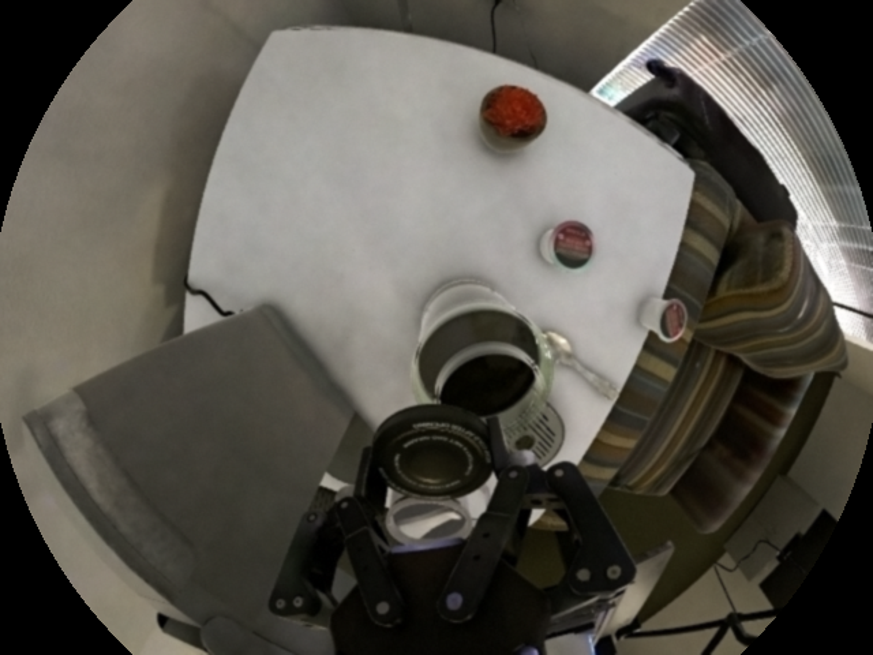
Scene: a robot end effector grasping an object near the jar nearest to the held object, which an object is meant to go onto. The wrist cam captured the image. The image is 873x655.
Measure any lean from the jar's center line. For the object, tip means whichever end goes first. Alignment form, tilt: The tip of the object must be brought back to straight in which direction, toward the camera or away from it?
The tip must be brought back 6.2° away from the camera.
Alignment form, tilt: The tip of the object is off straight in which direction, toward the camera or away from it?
The tip is off straight by 6.2° toward the camera.
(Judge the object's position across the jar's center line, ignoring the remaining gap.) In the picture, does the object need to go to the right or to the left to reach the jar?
It needs to go to the right.
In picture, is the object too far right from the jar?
No
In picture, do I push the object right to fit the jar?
Yes
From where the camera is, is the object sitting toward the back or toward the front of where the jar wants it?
back
